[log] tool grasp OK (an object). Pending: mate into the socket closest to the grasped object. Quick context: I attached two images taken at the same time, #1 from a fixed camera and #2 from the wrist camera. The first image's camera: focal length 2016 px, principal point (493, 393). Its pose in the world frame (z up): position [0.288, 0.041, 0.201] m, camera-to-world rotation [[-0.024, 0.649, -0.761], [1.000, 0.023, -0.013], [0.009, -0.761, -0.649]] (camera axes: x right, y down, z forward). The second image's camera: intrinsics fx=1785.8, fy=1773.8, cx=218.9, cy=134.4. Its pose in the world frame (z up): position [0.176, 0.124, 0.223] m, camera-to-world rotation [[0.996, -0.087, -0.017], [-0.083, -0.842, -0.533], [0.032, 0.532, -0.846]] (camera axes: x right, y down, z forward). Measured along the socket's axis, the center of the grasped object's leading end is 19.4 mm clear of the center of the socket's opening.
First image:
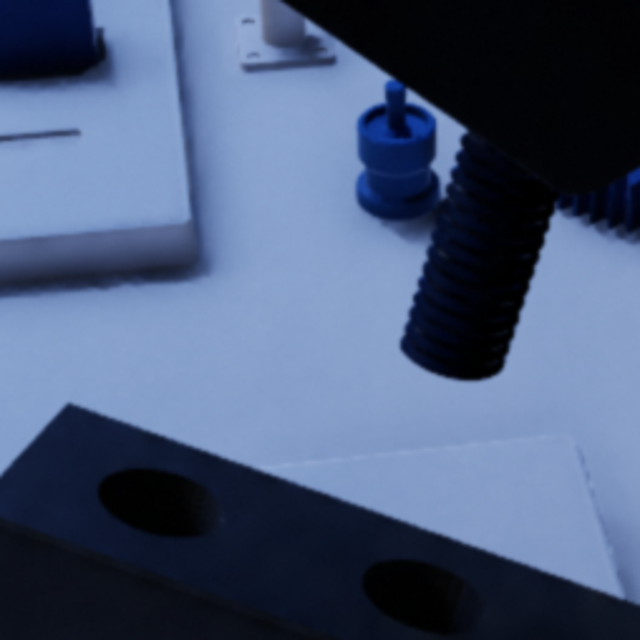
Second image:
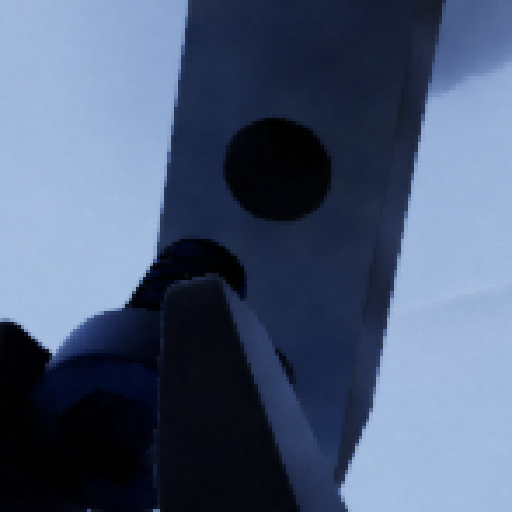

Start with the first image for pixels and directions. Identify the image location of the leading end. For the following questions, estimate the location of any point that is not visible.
(451, 355)
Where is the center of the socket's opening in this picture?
(424, 596)
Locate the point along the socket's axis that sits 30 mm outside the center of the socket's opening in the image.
(539, 254)
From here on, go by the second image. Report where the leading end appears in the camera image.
(199, 280)
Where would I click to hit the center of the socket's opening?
(277, 170)
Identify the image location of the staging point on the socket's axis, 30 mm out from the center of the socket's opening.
(192, 289)
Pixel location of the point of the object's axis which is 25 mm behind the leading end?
(122, 415)
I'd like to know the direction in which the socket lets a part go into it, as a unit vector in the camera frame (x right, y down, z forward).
[0.24, -0.28, 0.93]
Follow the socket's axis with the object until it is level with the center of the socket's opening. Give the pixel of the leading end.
(253, 205)
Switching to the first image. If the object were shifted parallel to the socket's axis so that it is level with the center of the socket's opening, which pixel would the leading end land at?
(382, 569)
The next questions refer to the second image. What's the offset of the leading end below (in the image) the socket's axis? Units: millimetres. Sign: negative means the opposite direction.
+3.6
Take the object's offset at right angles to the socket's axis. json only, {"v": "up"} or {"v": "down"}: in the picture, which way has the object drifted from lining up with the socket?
{"v": "down"}
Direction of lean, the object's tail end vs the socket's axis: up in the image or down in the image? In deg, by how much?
Down, 1 degree
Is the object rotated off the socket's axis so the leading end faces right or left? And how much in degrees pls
Left, 3 degrees
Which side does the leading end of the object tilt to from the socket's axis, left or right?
Left
